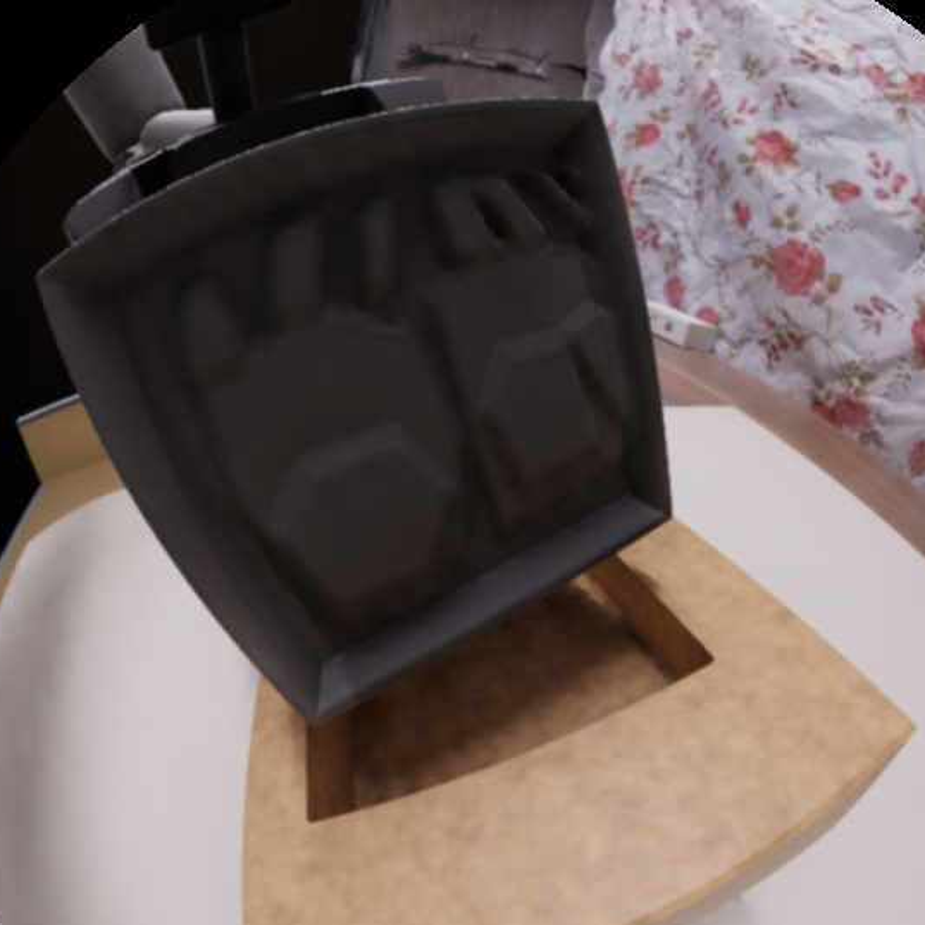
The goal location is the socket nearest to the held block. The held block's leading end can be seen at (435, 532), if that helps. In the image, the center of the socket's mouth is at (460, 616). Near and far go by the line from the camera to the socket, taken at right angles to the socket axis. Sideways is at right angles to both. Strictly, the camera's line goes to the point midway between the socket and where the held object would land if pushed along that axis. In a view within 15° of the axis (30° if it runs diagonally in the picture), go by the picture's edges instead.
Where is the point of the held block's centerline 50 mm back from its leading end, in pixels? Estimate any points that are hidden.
(318, 229)
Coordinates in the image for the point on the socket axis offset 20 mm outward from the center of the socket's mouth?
(418, 514)
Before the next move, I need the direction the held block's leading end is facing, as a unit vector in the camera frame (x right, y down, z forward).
[0.24, 0.78, 0.58]
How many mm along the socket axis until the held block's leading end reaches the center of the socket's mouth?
12.3 mm
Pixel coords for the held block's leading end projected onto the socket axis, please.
(436, 557)
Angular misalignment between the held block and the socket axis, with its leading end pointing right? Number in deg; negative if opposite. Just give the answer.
2
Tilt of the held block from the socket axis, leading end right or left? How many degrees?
right, 2 degrees
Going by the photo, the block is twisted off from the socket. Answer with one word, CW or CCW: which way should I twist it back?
CW
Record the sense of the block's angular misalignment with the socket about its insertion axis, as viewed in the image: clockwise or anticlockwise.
anticlockwise
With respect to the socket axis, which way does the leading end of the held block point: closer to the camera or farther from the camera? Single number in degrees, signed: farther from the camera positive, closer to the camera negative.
1
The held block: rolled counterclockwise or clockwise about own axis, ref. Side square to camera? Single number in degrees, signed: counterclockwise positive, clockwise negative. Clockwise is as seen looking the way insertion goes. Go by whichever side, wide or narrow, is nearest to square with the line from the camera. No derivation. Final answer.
8
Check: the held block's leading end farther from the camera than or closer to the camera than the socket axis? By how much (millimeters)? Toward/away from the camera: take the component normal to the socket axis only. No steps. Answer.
farther, 7.4 mm
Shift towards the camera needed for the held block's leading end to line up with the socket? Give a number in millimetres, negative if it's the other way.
7.4
